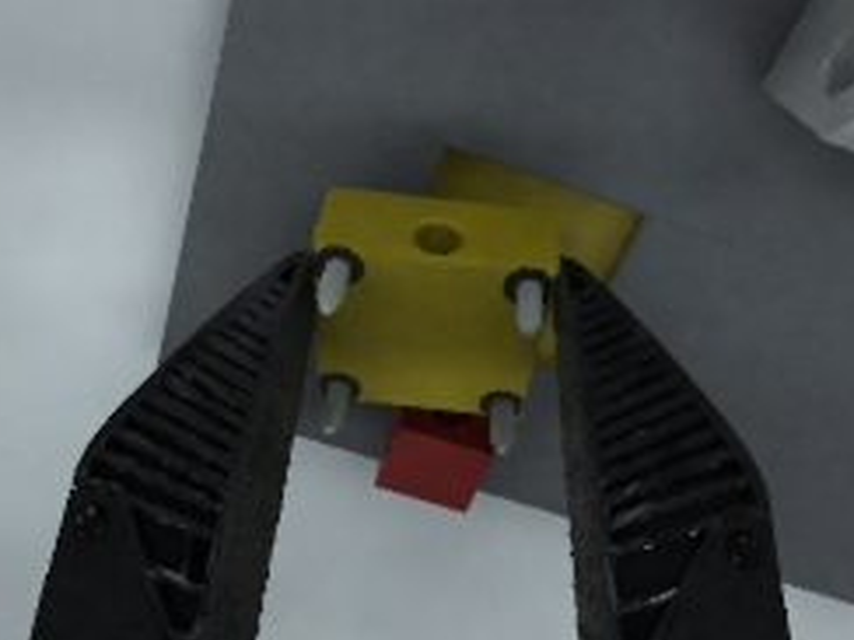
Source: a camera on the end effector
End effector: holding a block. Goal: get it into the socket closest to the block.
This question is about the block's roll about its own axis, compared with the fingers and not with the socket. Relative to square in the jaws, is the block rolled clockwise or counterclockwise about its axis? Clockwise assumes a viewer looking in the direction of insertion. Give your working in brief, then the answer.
Across its leading end, its midline runs from (332,265) to (535,288)
Square in the fingers, that would run from (333,273) to (536,281)
So it's rolled about 5° clockwise
Final answer: clockwise
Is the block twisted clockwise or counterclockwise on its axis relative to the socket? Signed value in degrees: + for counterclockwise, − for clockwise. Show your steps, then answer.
Across its leading end, its midline runs from (332,265) to (535,288)
Matched to the socket, that would run from (335,248) to (528,304)
So it's rolled about 13° counterclockwise
Final answer: 13
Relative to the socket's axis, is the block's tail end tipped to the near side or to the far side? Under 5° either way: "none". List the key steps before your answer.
If it were straight, the block would be seen about 32° from end-on
It's seen about 44° from end-on
Its tail end leans 44 - 32 = 12° to the far side, so its leading end points to the near side
Final answer: far side
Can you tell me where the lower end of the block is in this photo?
(434,277)
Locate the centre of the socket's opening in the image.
(508,268)
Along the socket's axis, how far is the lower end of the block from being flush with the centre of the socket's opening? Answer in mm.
6.9 mm
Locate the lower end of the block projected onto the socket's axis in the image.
(508,284)
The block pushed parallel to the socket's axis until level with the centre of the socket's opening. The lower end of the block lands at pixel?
(436,261)
